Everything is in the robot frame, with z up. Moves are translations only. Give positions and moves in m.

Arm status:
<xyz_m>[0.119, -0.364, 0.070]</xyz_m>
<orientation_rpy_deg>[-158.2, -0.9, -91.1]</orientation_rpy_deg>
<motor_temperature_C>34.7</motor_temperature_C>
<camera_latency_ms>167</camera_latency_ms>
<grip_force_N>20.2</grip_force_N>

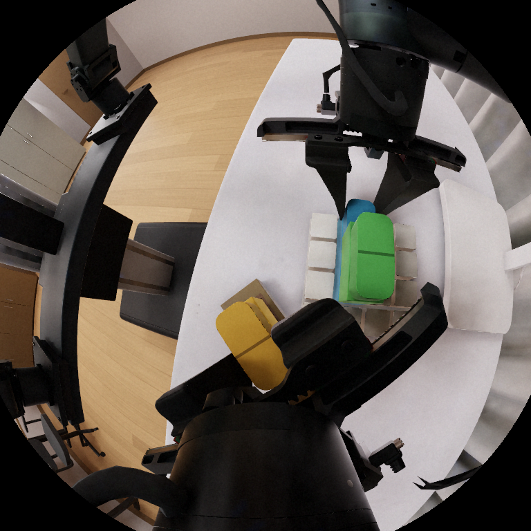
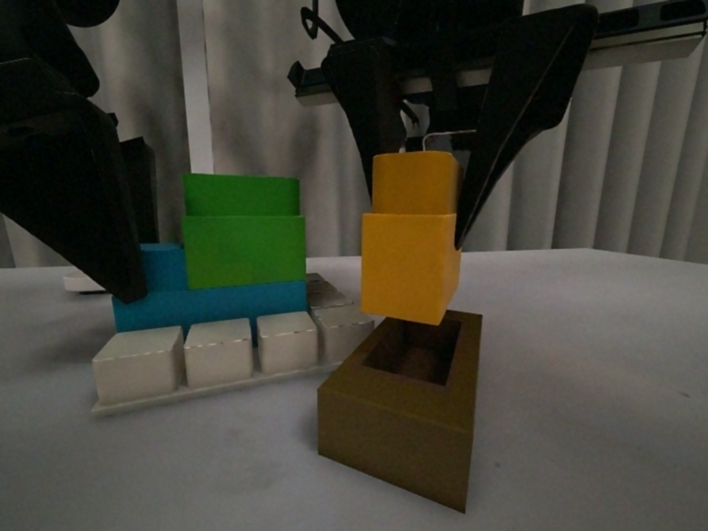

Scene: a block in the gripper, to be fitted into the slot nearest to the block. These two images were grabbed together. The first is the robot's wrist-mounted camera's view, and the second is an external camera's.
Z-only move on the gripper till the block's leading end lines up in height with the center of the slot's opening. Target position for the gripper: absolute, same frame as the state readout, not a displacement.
[0.119, -0.364, 0.051]
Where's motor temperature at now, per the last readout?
34.7 C
